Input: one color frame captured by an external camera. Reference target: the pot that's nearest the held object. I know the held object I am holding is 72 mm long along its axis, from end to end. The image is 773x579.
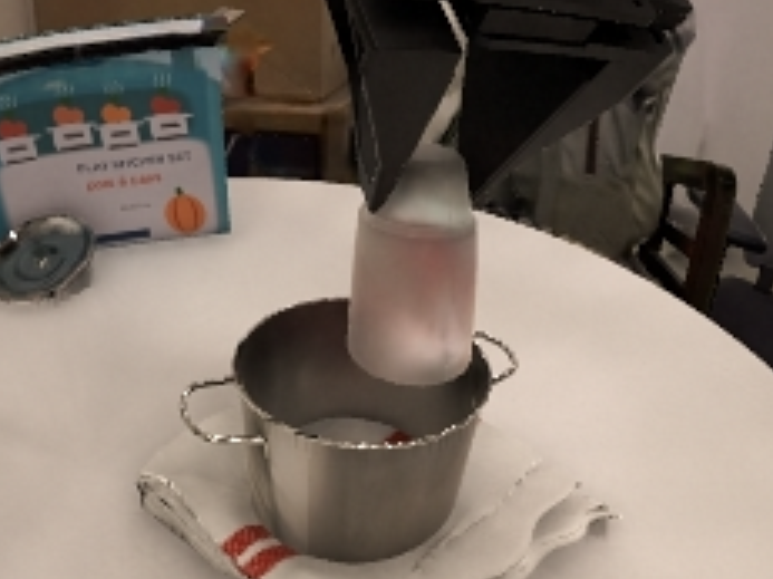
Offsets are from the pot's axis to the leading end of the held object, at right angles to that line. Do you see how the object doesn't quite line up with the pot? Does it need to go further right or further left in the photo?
It needs to go further left.

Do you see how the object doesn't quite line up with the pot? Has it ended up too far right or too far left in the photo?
It's ended up too far right.
